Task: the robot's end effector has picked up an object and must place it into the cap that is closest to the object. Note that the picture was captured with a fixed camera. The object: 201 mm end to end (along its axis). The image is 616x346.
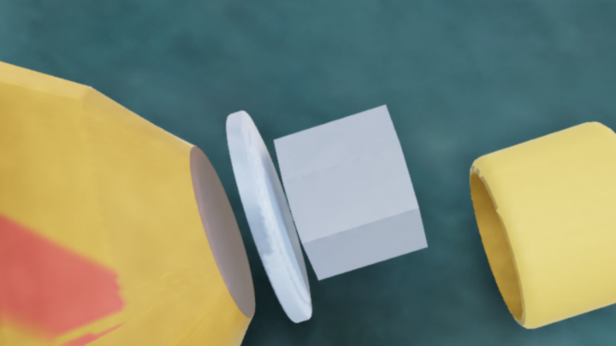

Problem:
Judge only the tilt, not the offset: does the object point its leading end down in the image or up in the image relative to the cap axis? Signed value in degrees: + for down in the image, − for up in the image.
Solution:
1

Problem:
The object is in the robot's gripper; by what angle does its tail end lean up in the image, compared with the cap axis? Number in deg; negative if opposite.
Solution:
1

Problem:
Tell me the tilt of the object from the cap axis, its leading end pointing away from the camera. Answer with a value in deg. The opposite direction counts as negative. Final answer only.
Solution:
-1

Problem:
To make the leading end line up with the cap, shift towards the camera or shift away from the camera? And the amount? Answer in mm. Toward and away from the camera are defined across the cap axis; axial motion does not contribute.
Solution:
away, 3 mm

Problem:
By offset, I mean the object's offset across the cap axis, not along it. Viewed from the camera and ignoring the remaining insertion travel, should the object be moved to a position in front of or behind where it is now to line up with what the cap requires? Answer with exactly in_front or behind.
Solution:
behind
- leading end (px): [405, 176]
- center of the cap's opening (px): [495, 246]
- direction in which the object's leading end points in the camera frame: [0.96, -0.29, -0.04]
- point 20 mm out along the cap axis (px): [378, 284]
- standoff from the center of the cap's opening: 11 mm
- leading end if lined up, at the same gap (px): [432, 267]
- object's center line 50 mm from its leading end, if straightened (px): [105, 273]
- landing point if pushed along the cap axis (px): [471, 155]
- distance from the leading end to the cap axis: 15 mm
